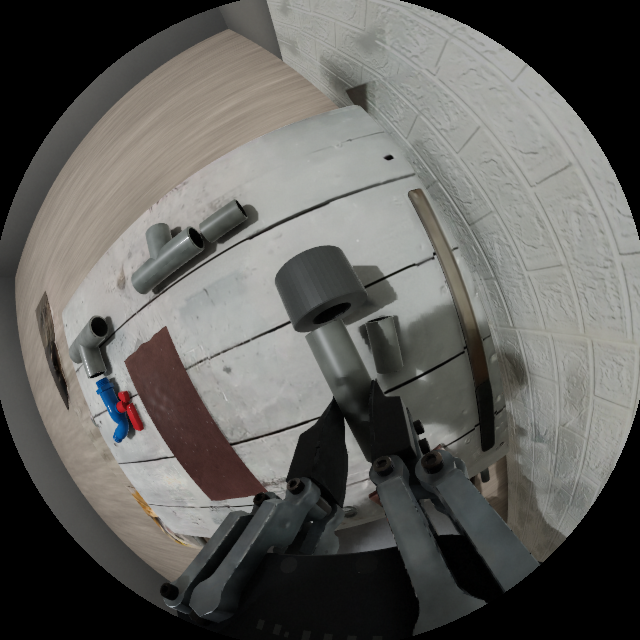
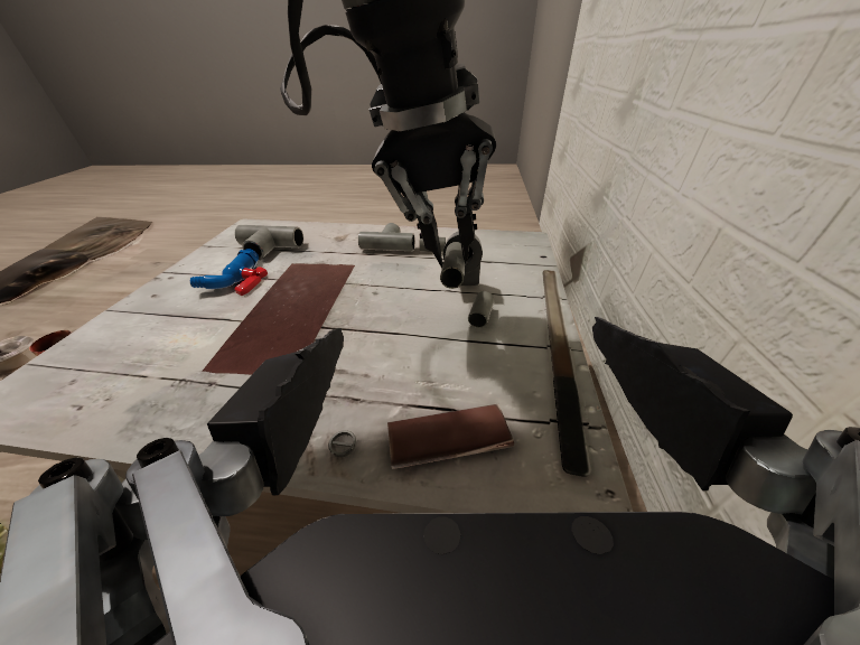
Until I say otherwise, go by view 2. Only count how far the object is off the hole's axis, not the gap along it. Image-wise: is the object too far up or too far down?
Too far up

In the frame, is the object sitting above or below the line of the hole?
Above

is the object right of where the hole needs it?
no

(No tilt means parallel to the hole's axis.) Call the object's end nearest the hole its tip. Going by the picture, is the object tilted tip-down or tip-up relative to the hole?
tip-up

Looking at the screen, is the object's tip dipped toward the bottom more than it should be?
No

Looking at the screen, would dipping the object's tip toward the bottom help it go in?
Yes
